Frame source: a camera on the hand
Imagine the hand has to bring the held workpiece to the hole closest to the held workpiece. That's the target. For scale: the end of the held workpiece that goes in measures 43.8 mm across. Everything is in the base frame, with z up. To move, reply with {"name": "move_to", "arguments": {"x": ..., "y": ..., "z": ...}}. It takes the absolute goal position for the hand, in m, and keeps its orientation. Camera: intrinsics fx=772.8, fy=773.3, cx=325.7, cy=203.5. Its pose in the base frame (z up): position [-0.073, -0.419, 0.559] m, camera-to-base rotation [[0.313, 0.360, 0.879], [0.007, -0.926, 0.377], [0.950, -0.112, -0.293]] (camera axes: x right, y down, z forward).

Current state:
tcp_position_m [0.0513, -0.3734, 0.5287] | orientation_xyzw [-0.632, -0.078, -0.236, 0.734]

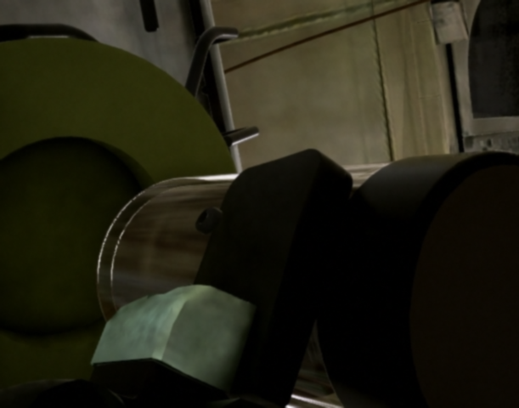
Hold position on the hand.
{"name": "move_to", "arguments": {"x": 0.0513, "y": -0.3734, "z": 0.5287}}

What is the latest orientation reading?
[-0.632, -0.078, -0.236, 0.734]

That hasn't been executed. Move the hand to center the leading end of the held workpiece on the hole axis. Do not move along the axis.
{"name": "move_to", "arguments": {"x": 0.0321, "y": -0.3739, "z": 0.5171}}
